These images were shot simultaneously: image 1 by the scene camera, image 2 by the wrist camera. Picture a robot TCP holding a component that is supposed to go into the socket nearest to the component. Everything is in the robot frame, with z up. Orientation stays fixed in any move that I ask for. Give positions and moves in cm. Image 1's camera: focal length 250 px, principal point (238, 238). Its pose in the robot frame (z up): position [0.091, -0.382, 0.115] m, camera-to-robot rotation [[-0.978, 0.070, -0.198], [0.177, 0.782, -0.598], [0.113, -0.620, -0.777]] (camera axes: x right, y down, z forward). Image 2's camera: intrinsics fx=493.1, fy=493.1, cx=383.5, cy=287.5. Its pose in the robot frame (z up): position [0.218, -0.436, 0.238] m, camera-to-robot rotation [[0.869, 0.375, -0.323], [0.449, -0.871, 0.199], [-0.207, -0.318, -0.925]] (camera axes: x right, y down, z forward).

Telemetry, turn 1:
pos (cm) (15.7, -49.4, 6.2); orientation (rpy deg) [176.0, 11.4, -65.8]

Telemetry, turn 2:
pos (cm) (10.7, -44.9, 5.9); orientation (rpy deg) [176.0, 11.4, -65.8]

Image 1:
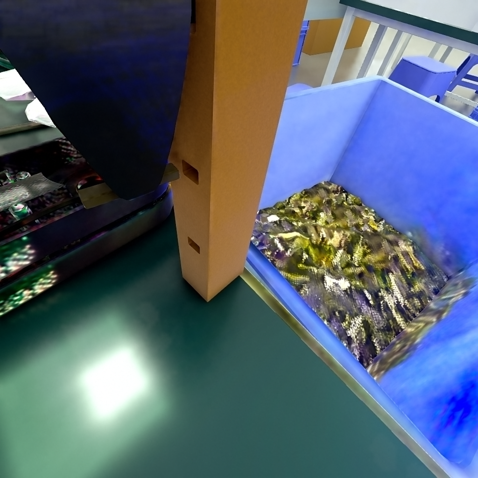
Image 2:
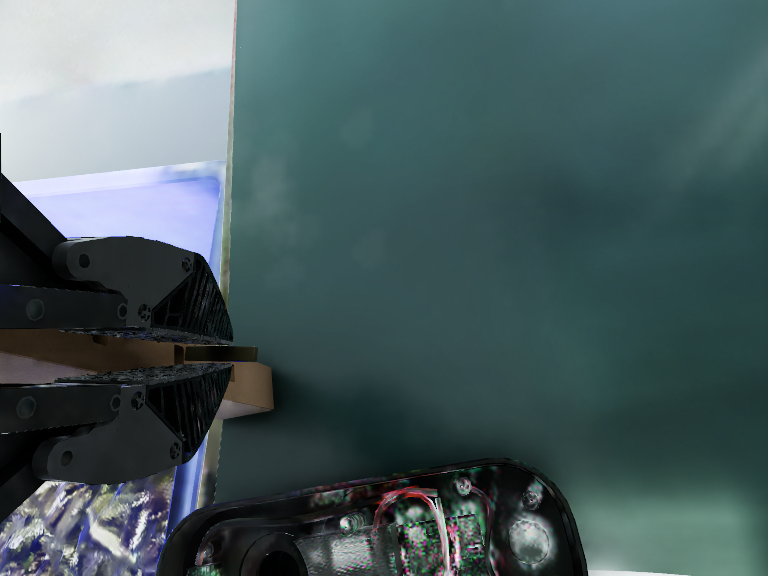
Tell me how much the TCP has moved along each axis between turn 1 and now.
(-5.0, 4.5, -0.3)
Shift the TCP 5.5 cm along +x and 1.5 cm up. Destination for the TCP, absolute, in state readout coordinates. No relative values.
(16.2, -44.9, 7.4)
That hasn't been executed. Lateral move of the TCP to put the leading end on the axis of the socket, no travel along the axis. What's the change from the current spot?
(0.0, 0.0, -0.3)
